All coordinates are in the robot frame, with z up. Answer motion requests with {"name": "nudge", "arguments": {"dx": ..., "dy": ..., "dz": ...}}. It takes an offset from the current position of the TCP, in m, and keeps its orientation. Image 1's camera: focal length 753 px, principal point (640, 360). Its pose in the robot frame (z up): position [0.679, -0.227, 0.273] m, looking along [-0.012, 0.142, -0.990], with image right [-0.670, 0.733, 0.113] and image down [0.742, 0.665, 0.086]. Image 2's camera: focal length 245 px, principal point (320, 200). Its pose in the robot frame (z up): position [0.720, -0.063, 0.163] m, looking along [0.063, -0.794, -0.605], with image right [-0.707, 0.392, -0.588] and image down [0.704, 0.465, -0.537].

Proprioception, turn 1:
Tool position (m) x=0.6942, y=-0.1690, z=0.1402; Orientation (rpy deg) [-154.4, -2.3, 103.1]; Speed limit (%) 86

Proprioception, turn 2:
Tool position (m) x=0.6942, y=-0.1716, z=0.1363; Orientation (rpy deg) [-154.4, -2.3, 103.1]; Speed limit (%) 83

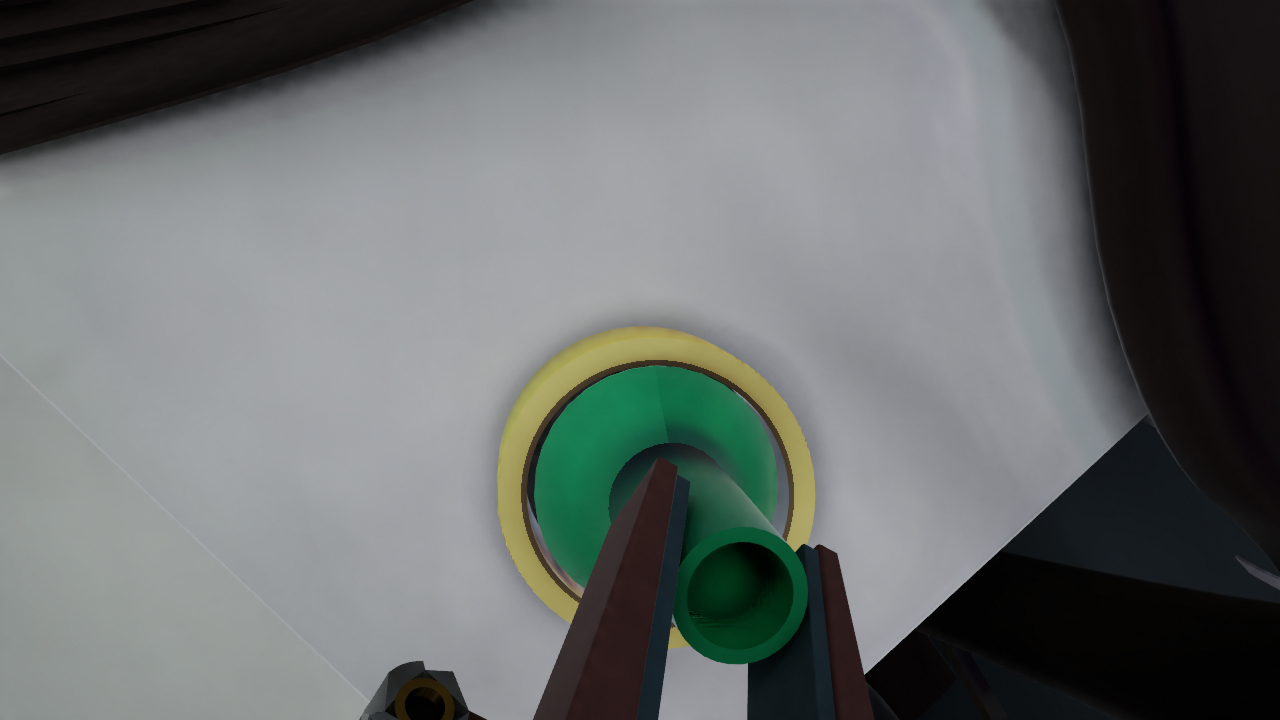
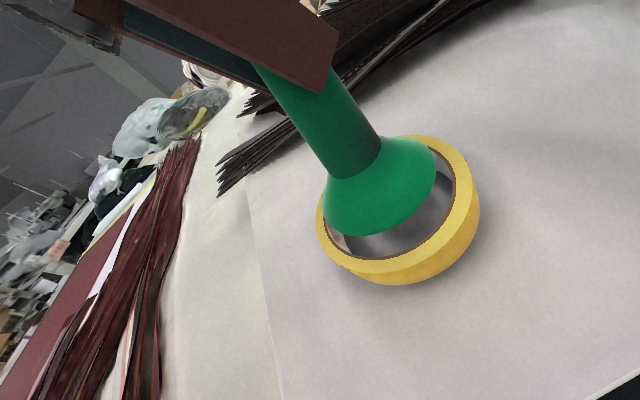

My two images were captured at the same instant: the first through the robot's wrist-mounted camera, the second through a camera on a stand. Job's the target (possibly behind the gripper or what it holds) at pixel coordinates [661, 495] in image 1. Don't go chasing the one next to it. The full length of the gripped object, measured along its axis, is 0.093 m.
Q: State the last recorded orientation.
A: [-154.4, -2.3, 103.1]

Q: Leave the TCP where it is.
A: {"name": "nudge", "arguments": {"dx": 0.0000, "dy": 0.0000, "dz": 0.0000}}

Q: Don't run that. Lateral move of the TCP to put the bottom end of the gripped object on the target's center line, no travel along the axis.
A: {"name": "nudge", "arguments": {"dx": 0.0015, "dy": 0.0043, "dz": 0.0000}}
